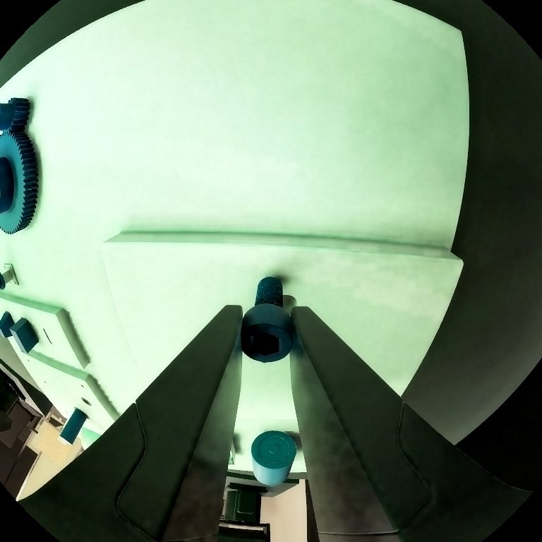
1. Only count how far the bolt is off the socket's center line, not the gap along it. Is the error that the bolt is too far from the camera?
No

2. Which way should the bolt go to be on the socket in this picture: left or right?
right

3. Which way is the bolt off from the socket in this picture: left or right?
left

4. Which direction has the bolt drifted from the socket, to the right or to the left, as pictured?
It has drifted to the left.
